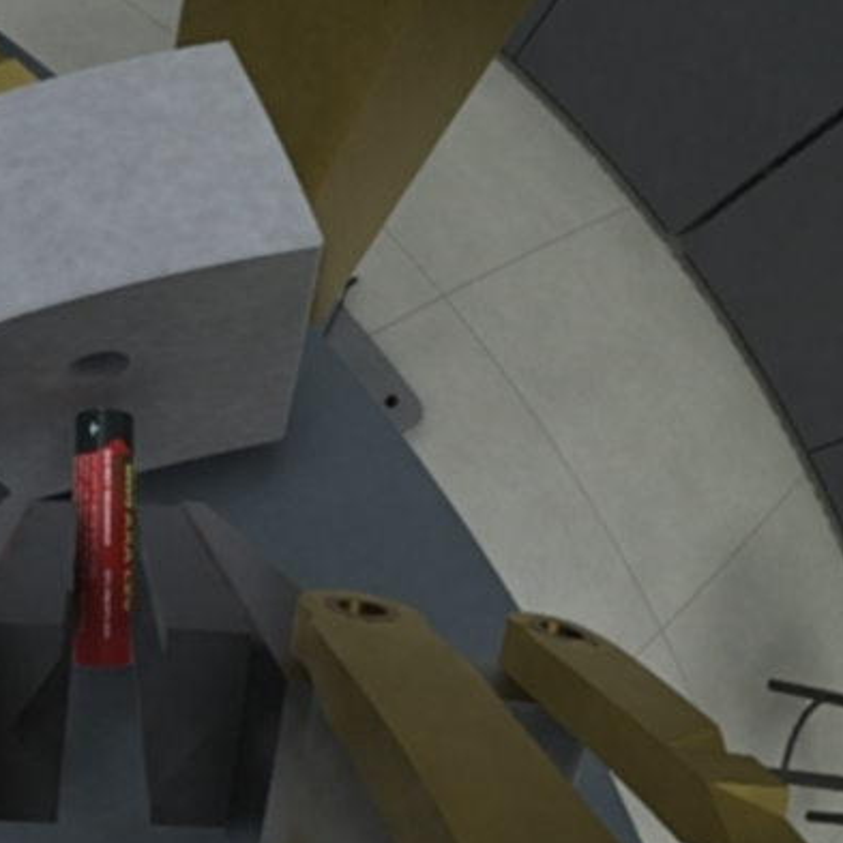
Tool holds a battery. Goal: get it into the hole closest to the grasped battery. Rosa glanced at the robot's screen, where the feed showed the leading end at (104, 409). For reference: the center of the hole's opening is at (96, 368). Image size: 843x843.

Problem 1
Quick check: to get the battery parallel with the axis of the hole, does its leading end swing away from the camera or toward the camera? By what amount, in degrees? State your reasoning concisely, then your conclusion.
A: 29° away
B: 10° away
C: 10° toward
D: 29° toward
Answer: If it were straight, the battery would be seen about 67° from end-on
It's seen about 77° from end-on
Its rear end leans 77 - 67 = 10° away from the camera, so its leading end points toward the camera
So: B
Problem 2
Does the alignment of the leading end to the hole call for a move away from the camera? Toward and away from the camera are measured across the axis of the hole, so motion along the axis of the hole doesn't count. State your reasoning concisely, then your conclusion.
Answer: Leading end at (104, 409), hole at (96, 368)
Gap along the axis ≈ 4.3 mm
Pushed straight in, it lands at (98, 388)
Its miss has a component of 19.8 px away from the camera
Scale that way ≈ 2.45 px/mm
Offset = 19.8 / 2.45 = 8.1 mm
So: No
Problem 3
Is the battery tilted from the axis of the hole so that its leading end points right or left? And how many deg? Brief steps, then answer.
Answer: Leading end at (104, 409)
30 mm back along its center line: (102, 581)
If it were straight, that would be at (145, 574)
The difference has a component of 44.0 px left
At about 5.99 px/mm, that's 44.0 / 5.99 = 7.3 mm
Its rear end leans asin(7.3 / 30) = 14° that way, so its leading end points right
So: Right, 14°
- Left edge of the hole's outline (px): (63, 376)
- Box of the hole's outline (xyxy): [63, 351, 130, 383]
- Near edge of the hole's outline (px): (92, 353)
